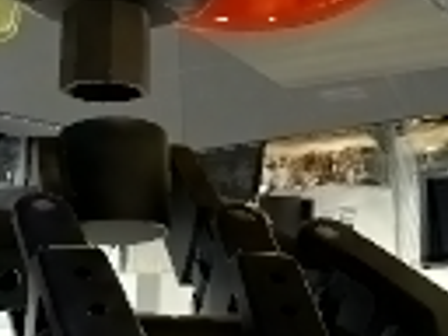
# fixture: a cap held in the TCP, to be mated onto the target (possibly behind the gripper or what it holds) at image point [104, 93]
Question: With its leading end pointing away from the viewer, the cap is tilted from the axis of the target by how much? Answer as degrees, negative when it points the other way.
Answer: +11
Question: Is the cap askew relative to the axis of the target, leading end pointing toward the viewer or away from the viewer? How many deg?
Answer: away, 11°
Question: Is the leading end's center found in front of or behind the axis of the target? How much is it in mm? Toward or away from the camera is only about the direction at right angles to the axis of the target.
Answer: Hard to tell from this view: somewhere between 15.0 mm in front and 1.0 mm behind. A closer look or another angle would help.
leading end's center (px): (112, 138)
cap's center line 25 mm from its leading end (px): (112, 229)
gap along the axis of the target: 13.1 mm
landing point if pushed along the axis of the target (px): (113, 91)
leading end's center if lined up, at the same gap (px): (102, 139)
